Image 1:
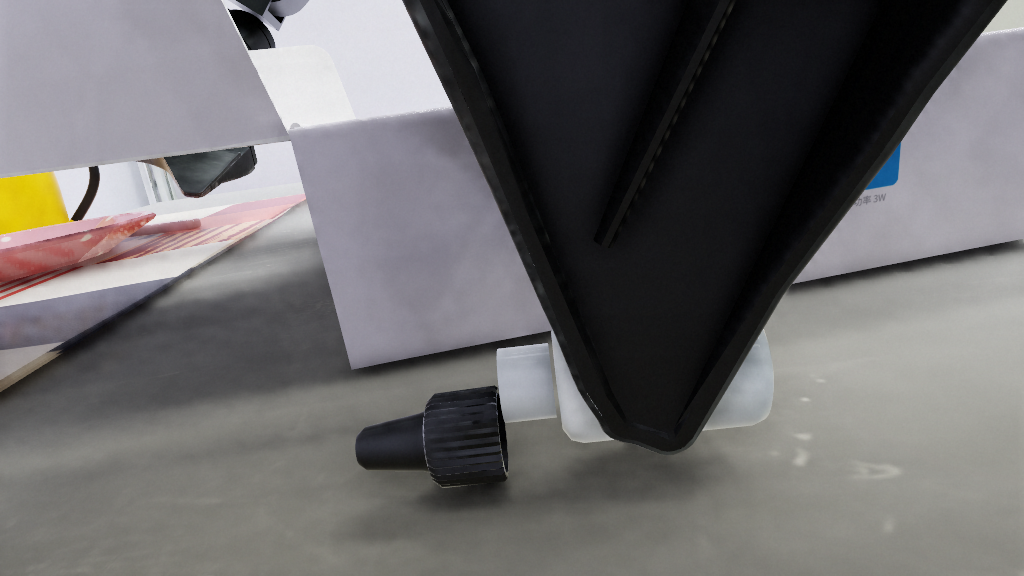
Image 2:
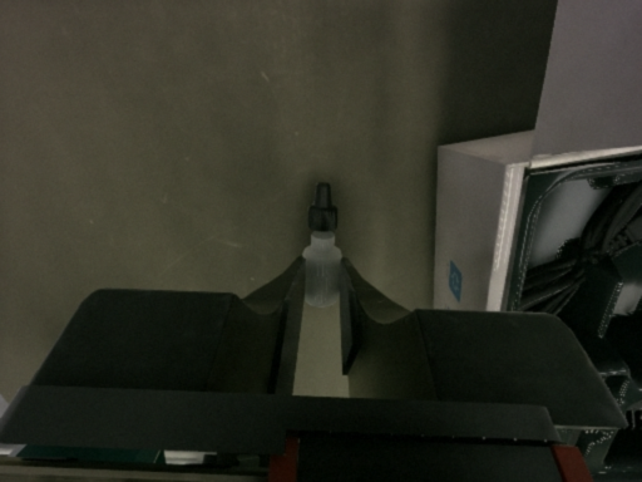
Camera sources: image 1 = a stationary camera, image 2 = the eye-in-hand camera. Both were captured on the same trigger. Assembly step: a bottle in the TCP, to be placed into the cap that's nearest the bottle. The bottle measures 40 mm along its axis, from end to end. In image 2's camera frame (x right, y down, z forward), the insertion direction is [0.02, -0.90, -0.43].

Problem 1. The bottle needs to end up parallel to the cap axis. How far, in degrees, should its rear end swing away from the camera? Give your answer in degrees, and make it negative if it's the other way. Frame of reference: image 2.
-0.7

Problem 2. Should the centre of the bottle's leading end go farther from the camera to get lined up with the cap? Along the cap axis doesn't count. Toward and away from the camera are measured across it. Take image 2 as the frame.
yes

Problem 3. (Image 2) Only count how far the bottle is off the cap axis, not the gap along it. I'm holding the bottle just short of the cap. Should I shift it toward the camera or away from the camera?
I should shift it away from the camera.
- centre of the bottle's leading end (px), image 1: (501, 385)
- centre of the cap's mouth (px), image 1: (502, 431)
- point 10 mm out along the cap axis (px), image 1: (563, 424)
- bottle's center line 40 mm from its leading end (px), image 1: (752, 357)
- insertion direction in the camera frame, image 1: [-0.99, 0.13, 0.04]
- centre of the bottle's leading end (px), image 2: (323, 234)
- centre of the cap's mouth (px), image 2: (322, 226)
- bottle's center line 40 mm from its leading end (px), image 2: (320, 297)
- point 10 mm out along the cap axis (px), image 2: (322, 243)
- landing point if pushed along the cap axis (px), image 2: (323, 232)
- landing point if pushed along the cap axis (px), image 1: (495, 386)

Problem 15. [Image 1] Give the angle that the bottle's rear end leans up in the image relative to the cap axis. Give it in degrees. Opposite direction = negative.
-0.9

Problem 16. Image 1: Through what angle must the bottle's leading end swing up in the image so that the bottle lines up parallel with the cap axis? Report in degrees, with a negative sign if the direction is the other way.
-0.9

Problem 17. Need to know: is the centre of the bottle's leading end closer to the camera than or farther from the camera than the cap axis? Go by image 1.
closer

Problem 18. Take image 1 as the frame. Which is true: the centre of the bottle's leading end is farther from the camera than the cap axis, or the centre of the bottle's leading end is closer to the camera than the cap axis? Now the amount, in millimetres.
closer, 3.2 mm

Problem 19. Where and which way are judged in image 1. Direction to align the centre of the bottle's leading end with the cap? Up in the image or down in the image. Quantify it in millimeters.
down, 7.3 mm
